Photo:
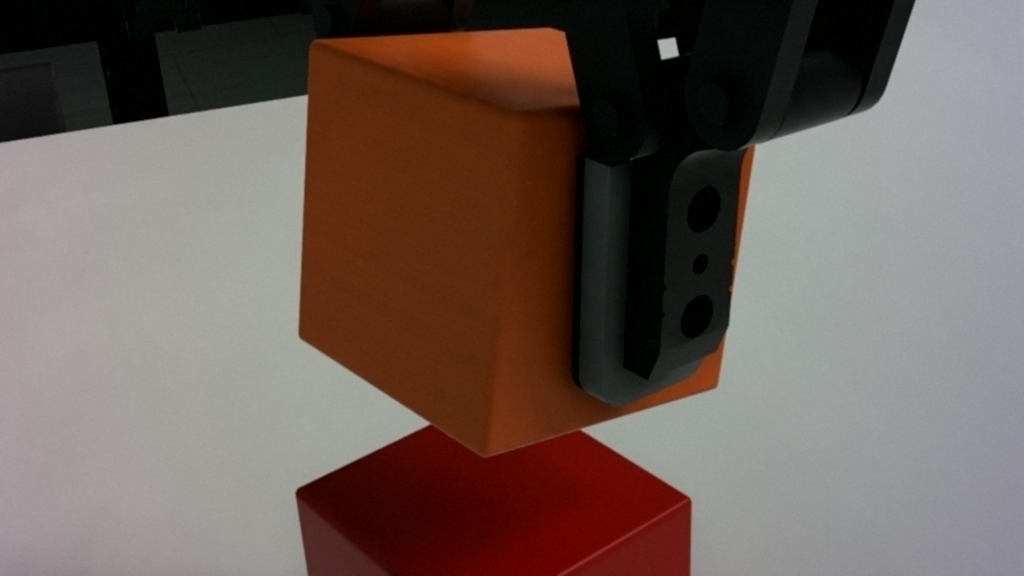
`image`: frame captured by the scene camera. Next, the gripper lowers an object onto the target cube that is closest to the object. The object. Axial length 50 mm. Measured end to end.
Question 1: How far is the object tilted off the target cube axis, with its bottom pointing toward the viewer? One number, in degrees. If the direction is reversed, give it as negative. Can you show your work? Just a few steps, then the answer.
If it were straight, the object would be seen about 58° from end-on
It's seen about 67° from end-on
Its rear end leans 67 - 58 = 9° away from the viewer, so its bottom points toward the viewer
So: 9
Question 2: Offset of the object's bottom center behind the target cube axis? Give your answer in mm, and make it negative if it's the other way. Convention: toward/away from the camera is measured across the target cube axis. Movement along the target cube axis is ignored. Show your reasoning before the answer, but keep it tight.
Bottom at [506, 365], target cube at [490, 492]
Gap along the axis ≈ 25.8 mm
Pushed straight on, it lands at [513, 492]
Its miss has a component of 1.6 px toward the viewer
Scale that way ≈ 3.5 px/mm
Offset = 1.6 / 3.5 = 0.5 mm
So: -0.5
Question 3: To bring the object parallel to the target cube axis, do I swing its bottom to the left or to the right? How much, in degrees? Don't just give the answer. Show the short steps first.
Bottom at [506, 365]
50 mm back along its center line: [535, 63]
If it were straight, that would be at [489, 75]
The difference has a component of 47.9 px to the right
At about 6.69 px/mm, that's 47.9 / 6.69 = 7.2 mm
Its rear end leans asin(7.2 / 50) = 8° that way, so its bottom points to the left
So: Right, 8°
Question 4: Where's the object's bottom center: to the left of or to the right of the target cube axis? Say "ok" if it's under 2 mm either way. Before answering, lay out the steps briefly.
Bottom at [506, 365], target cube at [490, 492]
Gap along the axis ≈ 25.8 mm
Pushed straight on, it lands at [513, 492]
Its miss has a component of 23.0 px to the right
Scale that way ≈ 5.77 px/mm
Offset = 23.0 / 5.77 = 4.0 mm
So: Right
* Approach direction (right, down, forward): [0.05, 0.88, 0.48]
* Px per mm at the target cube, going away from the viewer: 3.5
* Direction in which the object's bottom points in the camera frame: [-0.09, 0.94, 0.34]
